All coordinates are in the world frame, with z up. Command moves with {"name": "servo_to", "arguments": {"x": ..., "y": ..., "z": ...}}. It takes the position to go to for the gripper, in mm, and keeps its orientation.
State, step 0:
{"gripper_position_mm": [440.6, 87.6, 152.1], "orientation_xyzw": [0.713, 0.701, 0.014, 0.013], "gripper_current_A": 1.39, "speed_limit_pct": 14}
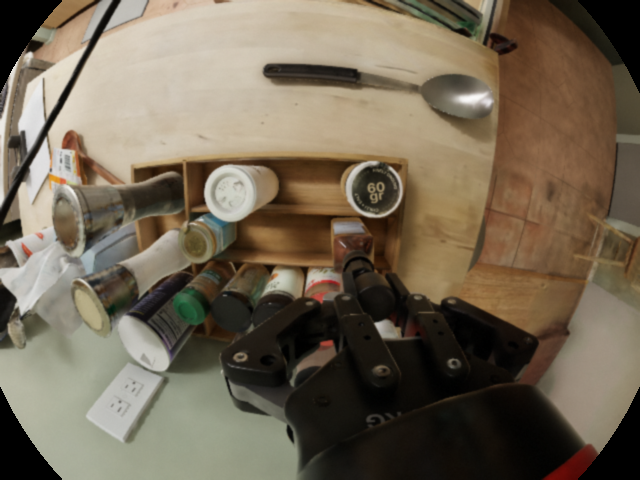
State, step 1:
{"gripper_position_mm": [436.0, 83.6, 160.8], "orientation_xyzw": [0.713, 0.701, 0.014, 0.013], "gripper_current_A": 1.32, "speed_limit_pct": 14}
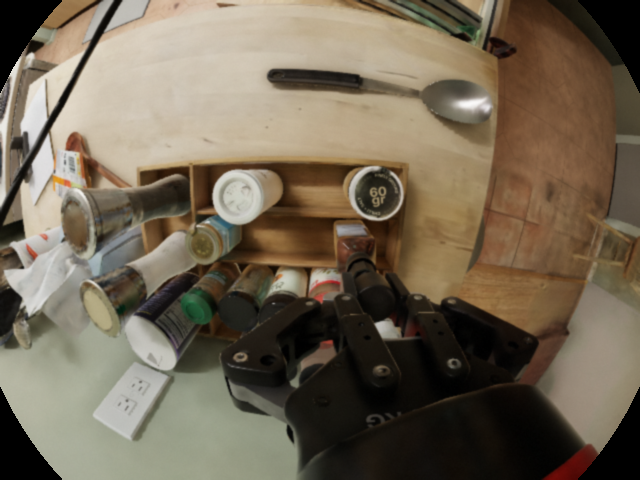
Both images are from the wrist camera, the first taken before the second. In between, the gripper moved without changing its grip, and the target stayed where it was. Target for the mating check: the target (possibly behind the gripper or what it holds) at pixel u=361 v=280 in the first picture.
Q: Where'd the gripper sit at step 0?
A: [440.6, 87.6, 152.1]
